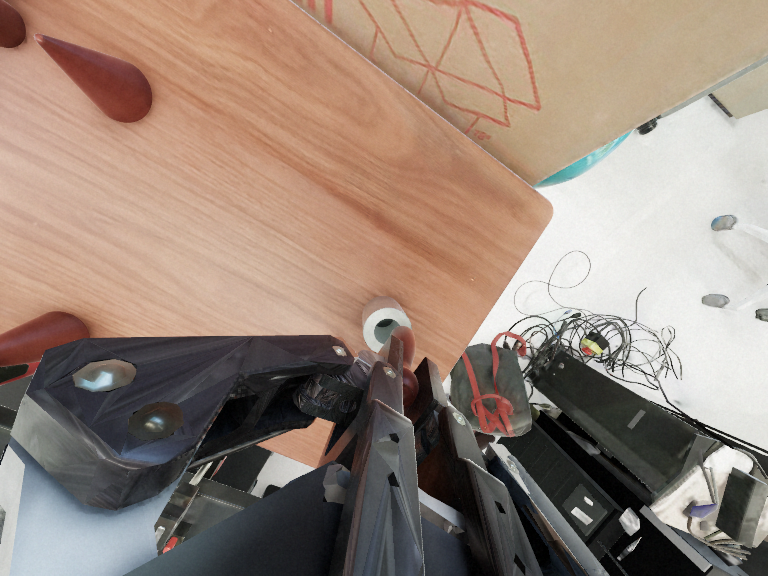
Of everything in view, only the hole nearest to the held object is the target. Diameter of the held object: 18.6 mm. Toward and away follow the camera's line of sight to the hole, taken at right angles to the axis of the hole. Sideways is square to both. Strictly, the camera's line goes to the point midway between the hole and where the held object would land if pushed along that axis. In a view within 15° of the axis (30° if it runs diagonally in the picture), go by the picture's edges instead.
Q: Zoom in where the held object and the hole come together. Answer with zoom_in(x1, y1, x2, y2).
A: zoom_in(340, 290, 440, 390)
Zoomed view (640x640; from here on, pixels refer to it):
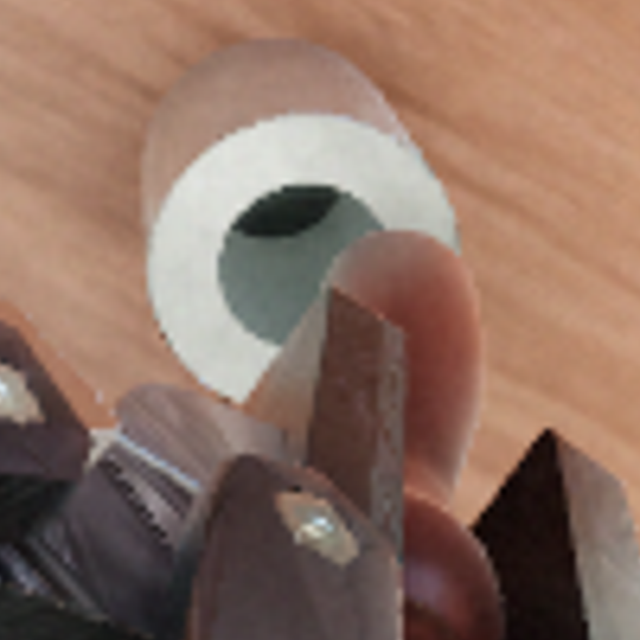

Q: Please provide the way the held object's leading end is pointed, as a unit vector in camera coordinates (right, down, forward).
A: [0.10, -0.15, 0.98]

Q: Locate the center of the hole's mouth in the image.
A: [305, 267]

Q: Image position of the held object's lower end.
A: [398, 300]

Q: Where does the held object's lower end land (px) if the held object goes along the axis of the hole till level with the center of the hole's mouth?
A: [392, 288]

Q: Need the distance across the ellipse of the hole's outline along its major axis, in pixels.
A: 176

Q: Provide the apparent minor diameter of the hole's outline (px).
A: 165

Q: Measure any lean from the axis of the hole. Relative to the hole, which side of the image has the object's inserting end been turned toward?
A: Right

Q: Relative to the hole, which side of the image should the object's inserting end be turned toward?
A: Left

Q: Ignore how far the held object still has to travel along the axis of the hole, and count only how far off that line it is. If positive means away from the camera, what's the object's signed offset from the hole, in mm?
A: +6.5 mm

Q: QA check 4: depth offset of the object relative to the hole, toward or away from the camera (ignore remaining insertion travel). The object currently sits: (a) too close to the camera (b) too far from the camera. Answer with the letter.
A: b

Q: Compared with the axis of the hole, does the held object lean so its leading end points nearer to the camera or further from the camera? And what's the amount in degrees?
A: 5° further

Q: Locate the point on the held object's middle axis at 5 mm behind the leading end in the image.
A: [397, 316]

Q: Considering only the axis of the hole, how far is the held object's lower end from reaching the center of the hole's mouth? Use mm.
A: 3.8 mm

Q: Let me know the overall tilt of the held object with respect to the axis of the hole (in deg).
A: 11
